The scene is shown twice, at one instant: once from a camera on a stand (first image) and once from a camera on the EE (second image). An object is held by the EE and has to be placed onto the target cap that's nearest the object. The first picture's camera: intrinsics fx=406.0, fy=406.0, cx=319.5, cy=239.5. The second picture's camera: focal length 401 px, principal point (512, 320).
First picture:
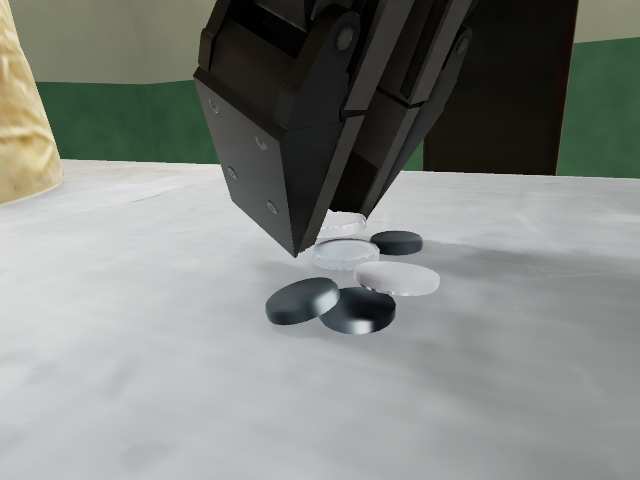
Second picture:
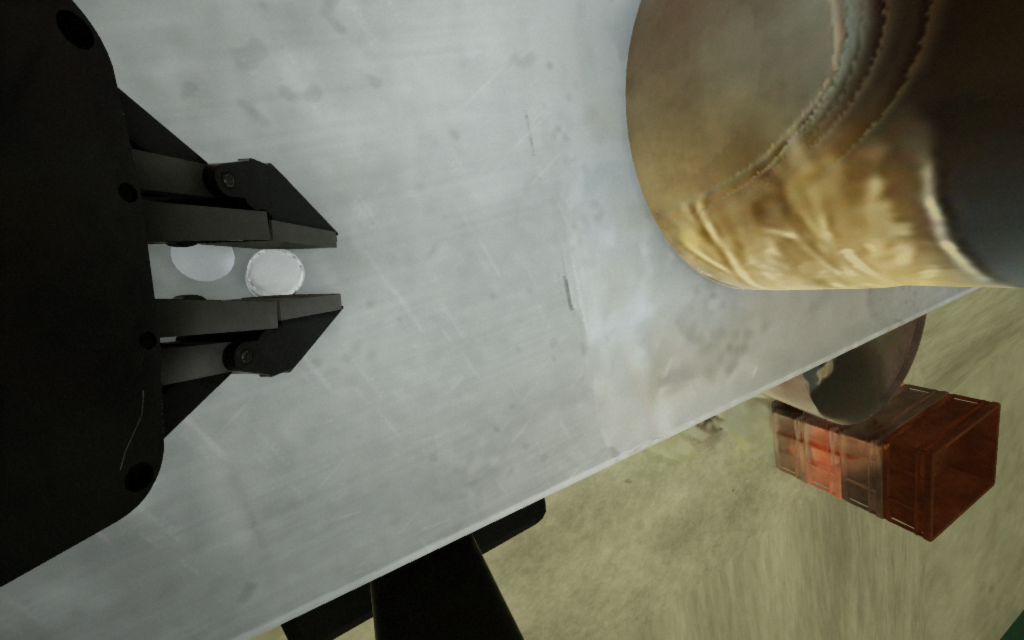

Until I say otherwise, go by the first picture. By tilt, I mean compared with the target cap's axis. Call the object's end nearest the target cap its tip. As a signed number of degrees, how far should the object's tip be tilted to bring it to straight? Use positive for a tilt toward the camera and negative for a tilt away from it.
-3°
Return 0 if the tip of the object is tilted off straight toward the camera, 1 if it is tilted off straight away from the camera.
0
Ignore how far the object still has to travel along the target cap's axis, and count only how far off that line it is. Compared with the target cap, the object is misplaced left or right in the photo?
Left
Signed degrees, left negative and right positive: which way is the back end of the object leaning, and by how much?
-2°
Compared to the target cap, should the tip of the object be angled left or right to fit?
Left.
